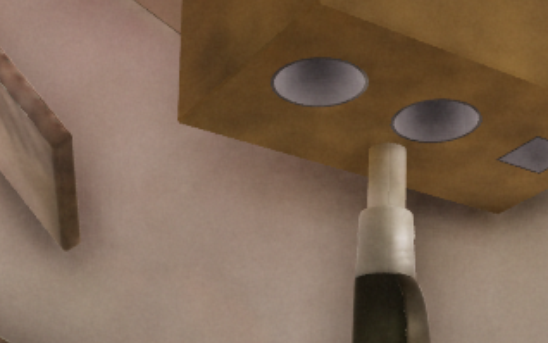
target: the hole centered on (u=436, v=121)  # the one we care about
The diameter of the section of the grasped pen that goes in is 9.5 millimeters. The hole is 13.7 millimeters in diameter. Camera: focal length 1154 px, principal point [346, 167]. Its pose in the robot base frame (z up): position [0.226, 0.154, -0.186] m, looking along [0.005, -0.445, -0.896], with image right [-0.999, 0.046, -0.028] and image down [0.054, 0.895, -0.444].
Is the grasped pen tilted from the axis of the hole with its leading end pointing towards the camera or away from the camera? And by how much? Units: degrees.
towards, 6 deg

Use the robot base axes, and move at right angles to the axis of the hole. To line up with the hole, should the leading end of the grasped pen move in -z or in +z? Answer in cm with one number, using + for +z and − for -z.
0.43

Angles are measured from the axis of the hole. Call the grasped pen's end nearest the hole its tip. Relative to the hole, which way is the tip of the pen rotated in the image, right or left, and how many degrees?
Right, 3 degrees

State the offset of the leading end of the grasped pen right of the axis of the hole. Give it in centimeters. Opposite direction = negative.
-0.82

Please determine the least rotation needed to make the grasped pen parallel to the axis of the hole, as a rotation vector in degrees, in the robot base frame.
[6, 0, 3]

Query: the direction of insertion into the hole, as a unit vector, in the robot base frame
[-0.01, -1.00, 0.00]

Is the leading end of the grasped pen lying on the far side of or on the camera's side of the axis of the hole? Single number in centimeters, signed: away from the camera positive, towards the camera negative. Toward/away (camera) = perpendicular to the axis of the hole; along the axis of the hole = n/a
0.39

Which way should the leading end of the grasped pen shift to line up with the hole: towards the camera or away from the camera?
towards

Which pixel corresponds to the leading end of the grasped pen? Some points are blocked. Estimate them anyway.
[387, 148]

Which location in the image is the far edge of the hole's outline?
[436, 141]

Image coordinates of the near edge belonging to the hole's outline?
[435, 100]

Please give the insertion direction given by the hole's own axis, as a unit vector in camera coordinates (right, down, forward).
[-0.03, -0.90, 0.44]

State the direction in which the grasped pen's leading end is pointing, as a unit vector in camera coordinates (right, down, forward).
[0.02, -0.94, 0.35]

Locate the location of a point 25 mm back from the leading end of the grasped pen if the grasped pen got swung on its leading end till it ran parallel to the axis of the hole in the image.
[395, 292]

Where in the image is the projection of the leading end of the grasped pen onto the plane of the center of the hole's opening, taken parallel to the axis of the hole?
[386, 136]
